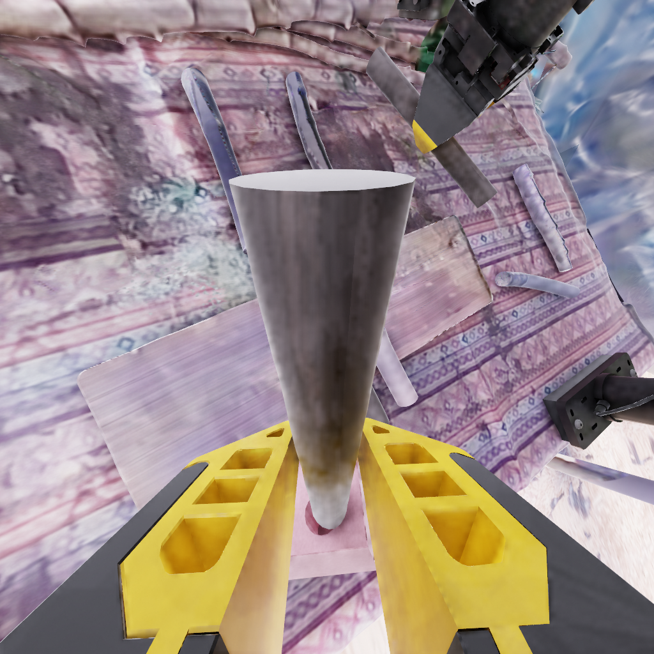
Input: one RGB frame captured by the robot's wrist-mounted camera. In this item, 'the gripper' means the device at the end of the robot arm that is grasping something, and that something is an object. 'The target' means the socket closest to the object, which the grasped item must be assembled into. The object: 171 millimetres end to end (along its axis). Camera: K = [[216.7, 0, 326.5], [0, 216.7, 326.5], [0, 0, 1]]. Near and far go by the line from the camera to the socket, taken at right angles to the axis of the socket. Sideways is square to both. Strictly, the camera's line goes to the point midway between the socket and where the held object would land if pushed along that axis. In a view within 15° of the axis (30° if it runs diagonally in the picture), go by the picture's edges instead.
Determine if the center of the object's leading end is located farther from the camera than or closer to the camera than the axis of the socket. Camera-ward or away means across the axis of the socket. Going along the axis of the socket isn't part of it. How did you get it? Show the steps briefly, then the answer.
Leading end at (329, 505), socket at (322, 511)
Gap along the axis ≈ 5.8 mm
Pushed straight in, it lands at (331, 510)
Its miss has a component of 5.7 px closer to the camera
Scale that way ≈ 1.68 px/mm
Offset = 5.7 / 1.68 = 3.4 mm
=> Closer
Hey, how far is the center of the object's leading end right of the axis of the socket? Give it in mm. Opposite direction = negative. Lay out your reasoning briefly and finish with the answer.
Leading end at (329, 505), socket at (322, 511)
Gap along the axis ≈ 5.8 mm
Pushed straight in, it lands at (331, 510)
Its miss has a component of 9.0 px right
Scale that way ≈ 1.73 px/mm
Offset = 9.0 / 1.73 = 5.2 mm
=> 5.2
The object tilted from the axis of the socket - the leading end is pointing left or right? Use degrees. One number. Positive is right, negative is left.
-5
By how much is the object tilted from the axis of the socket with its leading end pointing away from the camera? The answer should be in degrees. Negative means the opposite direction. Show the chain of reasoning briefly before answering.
Leading end at (329, 505)
50 mm back along its center line: (328, 481)
If it were straight, that would be at (304, 459)
The difference has a component of 29.2 px closer to the camera
At about 1.84 px/mm, that's 29.2 / 1.84 = 15.9 mm
Its back end leans asin(15.9 / 50) = 19° that way, so its leading end points farther from the camera
=> 19
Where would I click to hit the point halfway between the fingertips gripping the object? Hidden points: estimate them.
(326, 429)
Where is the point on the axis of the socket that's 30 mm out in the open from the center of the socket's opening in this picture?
(308, 486)
